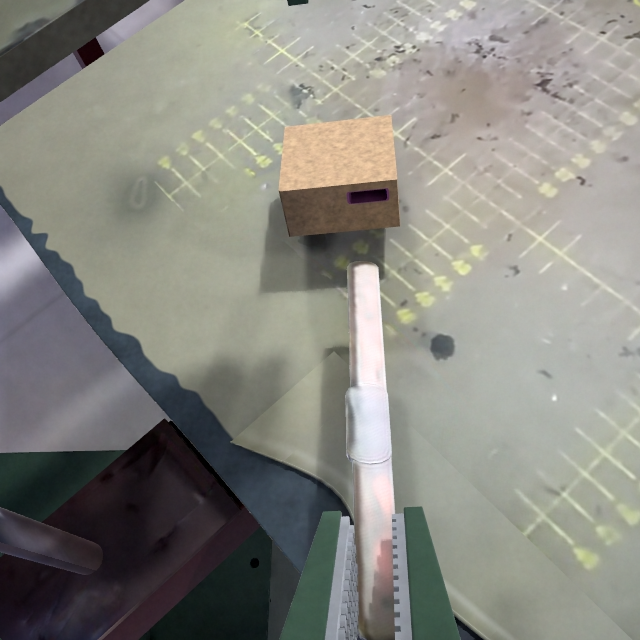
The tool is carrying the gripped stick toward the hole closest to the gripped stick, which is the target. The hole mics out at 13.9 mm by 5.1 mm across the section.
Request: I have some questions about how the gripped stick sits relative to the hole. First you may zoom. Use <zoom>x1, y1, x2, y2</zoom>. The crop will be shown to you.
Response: <zoom>270, 150, 470, 350</zoom>
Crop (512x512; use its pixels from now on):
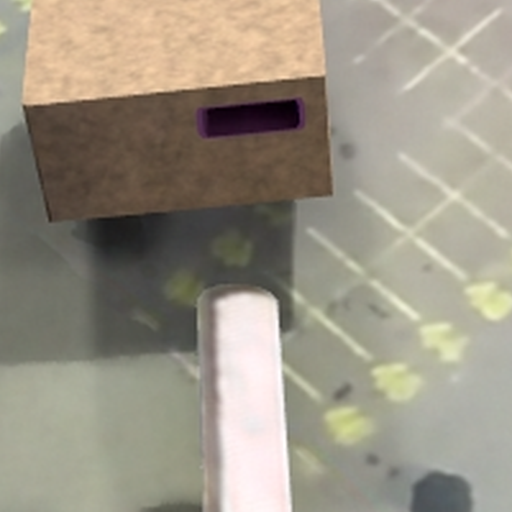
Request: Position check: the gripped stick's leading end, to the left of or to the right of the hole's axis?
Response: left
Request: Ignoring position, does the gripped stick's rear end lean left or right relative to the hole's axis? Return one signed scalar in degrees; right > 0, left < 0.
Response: +0.6
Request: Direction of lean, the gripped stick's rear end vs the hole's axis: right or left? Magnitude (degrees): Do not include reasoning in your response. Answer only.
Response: 0.6 degrees right
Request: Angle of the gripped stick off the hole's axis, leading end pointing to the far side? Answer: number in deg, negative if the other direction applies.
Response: -2.6
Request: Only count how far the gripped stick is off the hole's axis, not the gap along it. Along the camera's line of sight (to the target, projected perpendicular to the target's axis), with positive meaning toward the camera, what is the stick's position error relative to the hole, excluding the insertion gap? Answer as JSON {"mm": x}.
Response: {"mm": -10}
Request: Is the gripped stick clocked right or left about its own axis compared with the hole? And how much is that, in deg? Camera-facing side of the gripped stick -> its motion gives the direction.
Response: 10.3 degrees right
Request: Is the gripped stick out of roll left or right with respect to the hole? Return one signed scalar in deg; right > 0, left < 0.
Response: +10.3
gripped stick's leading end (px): (236, 288)
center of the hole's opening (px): (250, 118)
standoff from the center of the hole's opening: 25 mm
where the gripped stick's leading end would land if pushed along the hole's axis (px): (232, 171)
